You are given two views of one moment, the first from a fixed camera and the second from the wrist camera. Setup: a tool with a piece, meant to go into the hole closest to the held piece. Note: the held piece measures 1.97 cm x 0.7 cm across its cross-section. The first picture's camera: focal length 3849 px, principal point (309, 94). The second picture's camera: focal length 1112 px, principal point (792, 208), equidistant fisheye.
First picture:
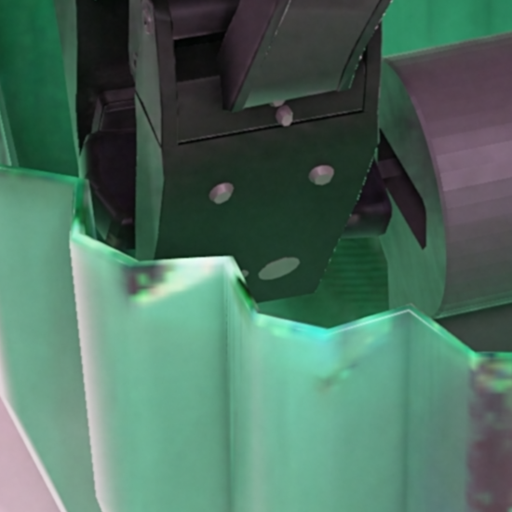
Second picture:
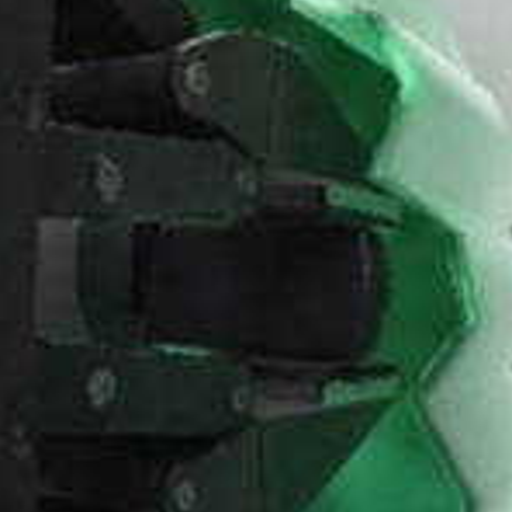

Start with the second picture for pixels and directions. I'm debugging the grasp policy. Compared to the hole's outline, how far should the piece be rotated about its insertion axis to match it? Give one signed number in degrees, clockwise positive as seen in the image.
-13.2°
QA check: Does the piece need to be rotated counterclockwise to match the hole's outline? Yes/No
Yes
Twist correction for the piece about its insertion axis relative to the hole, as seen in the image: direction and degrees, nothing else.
counterclockwise 13.2°
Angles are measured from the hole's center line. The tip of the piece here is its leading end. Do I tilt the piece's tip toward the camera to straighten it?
Yes.
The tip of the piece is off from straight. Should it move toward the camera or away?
toward
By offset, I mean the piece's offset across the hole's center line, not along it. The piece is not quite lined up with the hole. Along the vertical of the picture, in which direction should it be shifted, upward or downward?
Upward
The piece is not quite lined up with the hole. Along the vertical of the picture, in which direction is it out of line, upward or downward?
Downward
